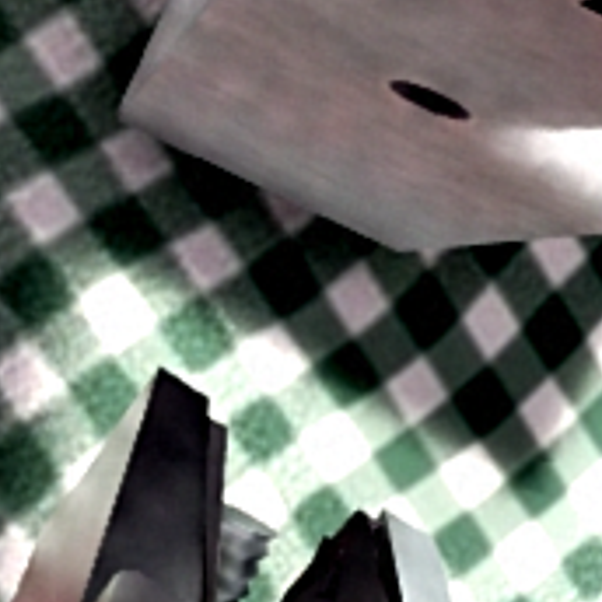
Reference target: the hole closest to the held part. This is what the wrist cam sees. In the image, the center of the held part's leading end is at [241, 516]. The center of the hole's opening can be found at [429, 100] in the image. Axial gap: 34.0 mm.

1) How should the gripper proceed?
Tilt the held part's rear end 3 deg right and 7 deg to the near side, pivoting on its leading end. Shift the held part 2.4 mm to the far side. Then push it straight in.
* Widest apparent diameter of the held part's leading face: 85 px
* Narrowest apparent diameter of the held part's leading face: 16 px
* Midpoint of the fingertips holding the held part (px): [236, 538]
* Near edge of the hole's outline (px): [433, 90]
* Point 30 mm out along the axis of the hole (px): [267, 466]
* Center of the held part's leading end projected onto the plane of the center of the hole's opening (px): [428, 92]
